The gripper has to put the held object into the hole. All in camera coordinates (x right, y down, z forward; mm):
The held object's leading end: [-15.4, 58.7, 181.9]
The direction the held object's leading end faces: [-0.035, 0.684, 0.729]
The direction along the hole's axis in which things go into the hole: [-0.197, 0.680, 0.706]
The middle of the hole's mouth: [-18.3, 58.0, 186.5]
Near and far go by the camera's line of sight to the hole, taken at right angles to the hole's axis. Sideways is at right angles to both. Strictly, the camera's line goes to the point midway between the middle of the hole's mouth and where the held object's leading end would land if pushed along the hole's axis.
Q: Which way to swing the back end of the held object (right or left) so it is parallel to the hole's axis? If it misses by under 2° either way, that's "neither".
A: Right

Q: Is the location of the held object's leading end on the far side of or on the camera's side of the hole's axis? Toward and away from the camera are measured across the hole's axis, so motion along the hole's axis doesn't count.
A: Camera's side

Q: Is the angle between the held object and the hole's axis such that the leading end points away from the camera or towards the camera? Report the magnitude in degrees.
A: Away, 3°

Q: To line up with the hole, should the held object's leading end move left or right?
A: Left
